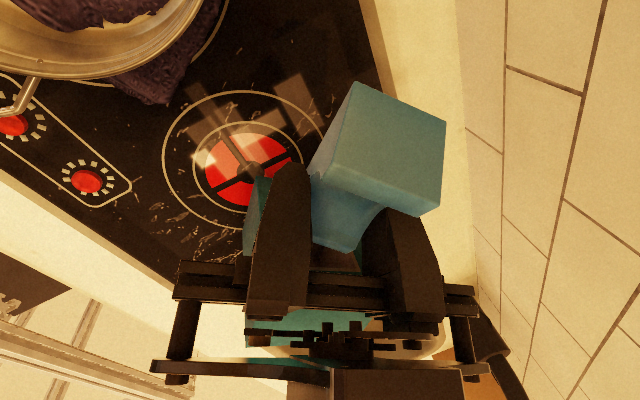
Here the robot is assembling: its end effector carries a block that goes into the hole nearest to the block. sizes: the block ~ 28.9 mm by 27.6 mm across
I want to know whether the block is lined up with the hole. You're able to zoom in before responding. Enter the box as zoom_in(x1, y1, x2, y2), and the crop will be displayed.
zoom_in(190, 50, 460, 320)
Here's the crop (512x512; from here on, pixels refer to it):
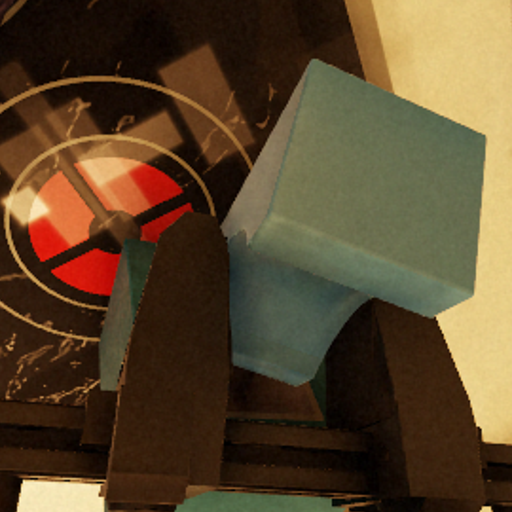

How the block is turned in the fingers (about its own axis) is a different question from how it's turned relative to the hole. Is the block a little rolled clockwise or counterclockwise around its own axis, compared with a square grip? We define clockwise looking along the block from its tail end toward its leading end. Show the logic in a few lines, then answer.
Across its leading end, its midline runs from (195, 291) to (309, 332)
Square in the fingers, that would run from (193, 304) to (310, 320)
So it's rolled about 12° clockwise
Answer: Clockwise

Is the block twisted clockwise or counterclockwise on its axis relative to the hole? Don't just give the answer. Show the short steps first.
Across its leading end, its midline runs from (195, 291) to (309, 332)
Matched to the hole, that would run from (192, 310) to (310, 315)
So it's rolled about 18° clockwise
Answer: Clockwise

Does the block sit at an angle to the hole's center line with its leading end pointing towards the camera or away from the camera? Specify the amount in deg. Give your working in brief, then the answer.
If it were straight, the block would be seen about 55° from end-on
It's seen about 25° from end-on
Its tail end leans 55 - 25 = 30° towards the camera, so its leading end points away from the camera
Answer: Away, 30°

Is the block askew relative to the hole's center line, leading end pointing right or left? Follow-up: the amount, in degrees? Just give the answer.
Left, 9°

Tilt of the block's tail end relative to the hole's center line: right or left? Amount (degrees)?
Right, 9°

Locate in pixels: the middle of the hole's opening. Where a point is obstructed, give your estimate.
(234, 359)

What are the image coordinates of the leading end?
(253, 312)

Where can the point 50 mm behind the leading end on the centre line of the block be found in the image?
(350, 212)

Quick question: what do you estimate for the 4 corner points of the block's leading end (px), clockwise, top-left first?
(211, 241), (320, 282), (297, 387), (177, 346)

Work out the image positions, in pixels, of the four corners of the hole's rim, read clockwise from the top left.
(160, 309), (278, 321), (315, 414), (175, 409)

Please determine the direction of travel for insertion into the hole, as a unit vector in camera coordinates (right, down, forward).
[-0.32, 0.78, 0.54]

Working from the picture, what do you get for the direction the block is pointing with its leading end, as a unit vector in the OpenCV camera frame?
[-0.28, 0.35, 0.89]

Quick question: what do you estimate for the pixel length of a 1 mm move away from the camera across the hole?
2.6

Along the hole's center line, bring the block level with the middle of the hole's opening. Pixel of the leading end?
(233, 358)

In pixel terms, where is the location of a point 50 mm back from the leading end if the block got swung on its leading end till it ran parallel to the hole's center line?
(342, 110)
